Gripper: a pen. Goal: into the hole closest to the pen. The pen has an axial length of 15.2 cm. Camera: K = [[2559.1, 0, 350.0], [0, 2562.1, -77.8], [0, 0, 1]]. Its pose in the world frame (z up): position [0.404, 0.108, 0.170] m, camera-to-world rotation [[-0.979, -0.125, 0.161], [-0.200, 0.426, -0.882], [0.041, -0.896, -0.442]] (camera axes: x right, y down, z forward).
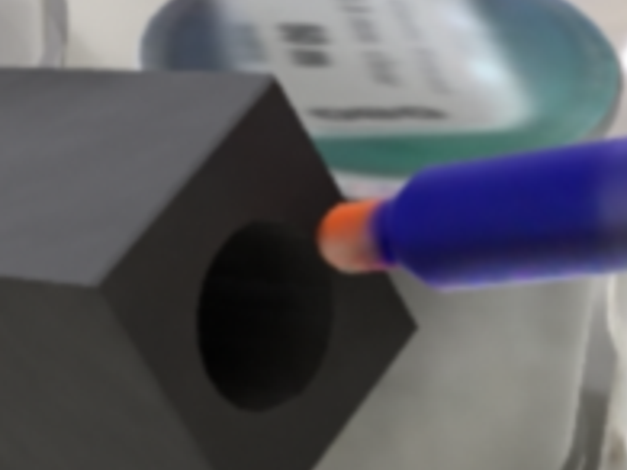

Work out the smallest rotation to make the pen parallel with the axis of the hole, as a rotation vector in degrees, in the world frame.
[-4, -6, -3]
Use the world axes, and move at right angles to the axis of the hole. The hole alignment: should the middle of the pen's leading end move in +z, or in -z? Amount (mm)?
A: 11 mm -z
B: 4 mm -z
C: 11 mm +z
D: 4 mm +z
B
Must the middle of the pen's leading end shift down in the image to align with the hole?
yes
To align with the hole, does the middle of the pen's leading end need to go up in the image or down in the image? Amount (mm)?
7 mm down
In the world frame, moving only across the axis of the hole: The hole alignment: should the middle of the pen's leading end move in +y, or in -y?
+y
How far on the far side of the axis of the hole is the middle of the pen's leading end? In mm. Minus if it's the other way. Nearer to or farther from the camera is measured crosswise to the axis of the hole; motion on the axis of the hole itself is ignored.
+4
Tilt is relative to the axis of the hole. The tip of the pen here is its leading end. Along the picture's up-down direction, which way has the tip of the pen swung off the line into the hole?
Downward
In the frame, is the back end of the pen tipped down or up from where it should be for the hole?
up
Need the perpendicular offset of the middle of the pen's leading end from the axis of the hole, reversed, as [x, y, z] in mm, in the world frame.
[1.8, 6.4, -3.8]
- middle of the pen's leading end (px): (333, 239)
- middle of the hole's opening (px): (266, 315)
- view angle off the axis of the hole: 45°
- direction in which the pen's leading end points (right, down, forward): [-0.73, 0.16, 0.67]
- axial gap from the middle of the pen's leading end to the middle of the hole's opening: 3 mm
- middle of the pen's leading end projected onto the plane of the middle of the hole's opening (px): (307, 237)
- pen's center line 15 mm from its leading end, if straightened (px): (472, 251)
